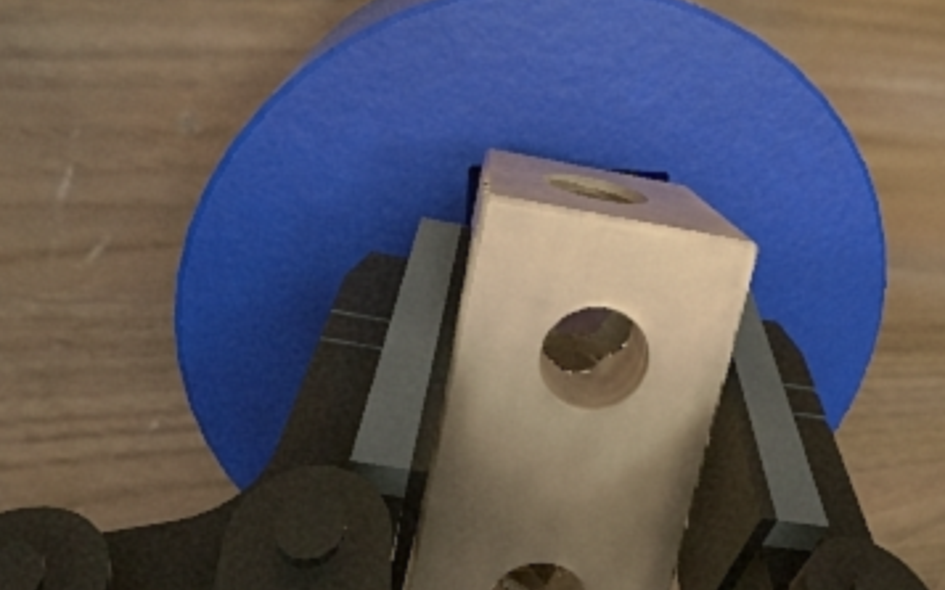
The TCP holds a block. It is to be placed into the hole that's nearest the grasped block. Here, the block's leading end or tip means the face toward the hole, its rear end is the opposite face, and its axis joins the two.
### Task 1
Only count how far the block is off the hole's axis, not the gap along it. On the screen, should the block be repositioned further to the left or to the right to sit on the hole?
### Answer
It should be repositioned further to the right.

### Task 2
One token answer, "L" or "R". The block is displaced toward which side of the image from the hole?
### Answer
L

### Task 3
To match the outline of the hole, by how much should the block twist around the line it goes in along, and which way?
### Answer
Anticlockwise, 8°.

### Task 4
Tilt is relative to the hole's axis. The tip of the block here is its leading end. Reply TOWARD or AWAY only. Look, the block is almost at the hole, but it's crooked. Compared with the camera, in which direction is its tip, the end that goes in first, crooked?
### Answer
AWAY

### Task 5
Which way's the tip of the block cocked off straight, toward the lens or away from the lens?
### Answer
Away

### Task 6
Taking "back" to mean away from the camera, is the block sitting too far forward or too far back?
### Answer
too far forward

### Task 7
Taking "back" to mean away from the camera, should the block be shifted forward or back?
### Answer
back
